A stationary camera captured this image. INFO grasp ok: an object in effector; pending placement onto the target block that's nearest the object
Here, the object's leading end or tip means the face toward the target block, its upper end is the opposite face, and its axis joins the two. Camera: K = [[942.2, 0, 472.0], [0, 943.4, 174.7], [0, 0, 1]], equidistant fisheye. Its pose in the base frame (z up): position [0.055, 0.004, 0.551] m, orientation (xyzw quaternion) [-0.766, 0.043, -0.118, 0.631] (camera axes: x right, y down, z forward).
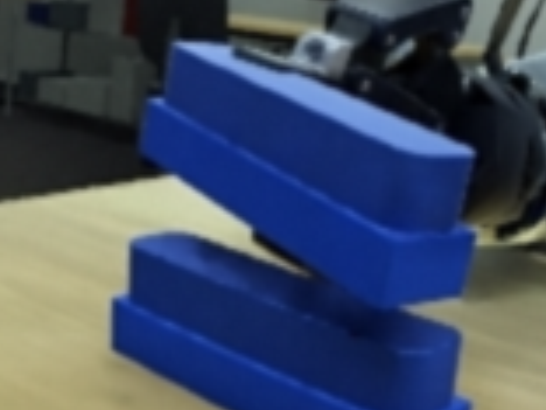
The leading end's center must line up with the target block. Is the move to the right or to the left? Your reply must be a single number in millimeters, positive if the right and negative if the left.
1.2

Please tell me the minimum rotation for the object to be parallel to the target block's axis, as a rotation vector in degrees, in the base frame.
[-4, -6, 0]

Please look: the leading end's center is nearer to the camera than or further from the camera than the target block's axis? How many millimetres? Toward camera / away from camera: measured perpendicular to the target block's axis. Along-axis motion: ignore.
Unclear from this view: probably between 1.0 mm further and 16.0 mm further. I'd look again from closer, or from another side.

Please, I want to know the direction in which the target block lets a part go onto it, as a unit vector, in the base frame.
[0.00, 0.00, -1.00]

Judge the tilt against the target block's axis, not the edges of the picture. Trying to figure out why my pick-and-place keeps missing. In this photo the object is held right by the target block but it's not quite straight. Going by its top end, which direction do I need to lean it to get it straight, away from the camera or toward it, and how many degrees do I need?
Away from the camera, 4°

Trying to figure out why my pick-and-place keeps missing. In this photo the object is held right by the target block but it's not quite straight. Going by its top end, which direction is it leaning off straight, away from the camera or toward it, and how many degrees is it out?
Toward the camera, 4°

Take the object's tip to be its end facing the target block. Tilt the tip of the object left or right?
Right

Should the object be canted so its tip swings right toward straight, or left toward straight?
Right

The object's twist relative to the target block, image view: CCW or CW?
CW

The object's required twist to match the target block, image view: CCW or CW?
CCW

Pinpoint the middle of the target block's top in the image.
(278, 283)

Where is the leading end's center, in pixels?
(279, 216)

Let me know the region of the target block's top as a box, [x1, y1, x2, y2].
[132, 232, 461, 351]

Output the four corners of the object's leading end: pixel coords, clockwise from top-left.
(138, 151), (213, 151), (463, 297), (379, 311)

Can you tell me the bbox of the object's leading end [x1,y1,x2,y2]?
[138, 151, 463, 311]

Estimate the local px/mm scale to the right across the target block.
3.3

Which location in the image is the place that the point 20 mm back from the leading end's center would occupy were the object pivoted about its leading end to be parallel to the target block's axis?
(285, 151)

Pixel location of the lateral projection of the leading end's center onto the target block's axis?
(283, 221)

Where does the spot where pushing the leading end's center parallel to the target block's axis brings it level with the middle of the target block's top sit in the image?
(274, 276)
